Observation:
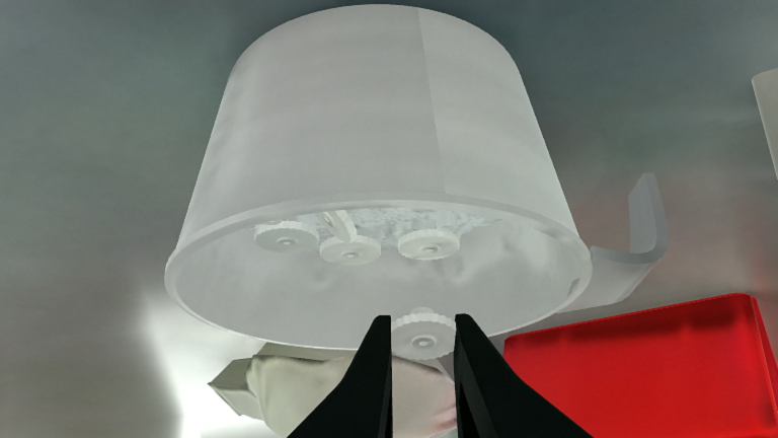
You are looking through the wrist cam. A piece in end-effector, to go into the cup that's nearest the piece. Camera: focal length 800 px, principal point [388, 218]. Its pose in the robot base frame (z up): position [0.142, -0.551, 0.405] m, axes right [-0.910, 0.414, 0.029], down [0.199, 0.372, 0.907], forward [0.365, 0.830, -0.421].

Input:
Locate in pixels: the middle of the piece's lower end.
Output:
[421, 313]
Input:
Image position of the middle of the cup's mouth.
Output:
[379, 293]
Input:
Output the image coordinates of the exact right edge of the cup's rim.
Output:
[577, 286]
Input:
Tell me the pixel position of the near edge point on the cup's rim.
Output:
[370, 208]
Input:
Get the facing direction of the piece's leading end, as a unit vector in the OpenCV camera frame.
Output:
[-0.01, -0.77, 0.64]
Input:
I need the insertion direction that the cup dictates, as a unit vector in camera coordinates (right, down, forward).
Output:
[-0.03, -0.91, 0.42]
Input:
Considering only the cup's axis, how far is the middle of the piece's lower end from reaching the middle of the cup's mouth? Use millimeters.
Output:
5 mm
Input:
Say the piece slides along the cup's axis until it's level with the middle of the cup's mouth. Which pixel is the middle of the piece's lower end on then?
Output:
[420, 290]
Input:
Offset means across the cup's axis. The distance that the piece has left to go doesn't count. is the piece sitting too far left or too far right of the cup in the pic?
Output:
too far right
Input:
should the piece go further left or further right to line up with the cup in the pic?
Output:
further left
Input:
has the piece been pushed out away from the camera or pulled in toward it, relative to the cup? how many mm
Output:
pulled in toward the camera, 1 mm
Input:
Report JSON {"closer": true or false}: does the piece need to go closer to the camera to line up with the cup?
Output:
{"closer": false}
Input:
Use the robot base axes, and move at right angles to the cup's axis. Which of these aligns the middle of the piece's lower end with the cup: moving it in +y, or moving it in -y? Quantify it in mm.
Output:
-y, 3 mm
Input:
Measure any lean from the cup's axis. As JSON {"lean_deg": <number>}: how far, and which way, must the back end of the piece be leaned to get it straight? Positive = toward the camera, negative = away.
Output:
{"lean_deg": -15}
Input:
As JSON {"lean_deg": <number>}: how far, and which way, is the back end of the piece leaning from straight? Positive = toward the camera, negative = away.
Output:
{"lean_deg": 15}
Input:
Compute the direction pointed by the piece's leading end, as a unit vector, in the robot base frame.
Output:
[0.09, 0.24, -0.97]
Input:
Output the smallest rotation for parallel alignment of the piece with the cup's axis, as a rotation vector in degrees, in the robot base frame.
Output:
[-14, 5, 0]
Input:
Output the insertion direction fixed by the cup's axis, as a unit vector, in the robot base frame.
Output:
[0.00, 0.00, -1.00]
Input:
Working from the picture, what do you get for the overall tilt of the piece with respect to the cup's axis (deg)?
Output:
15°
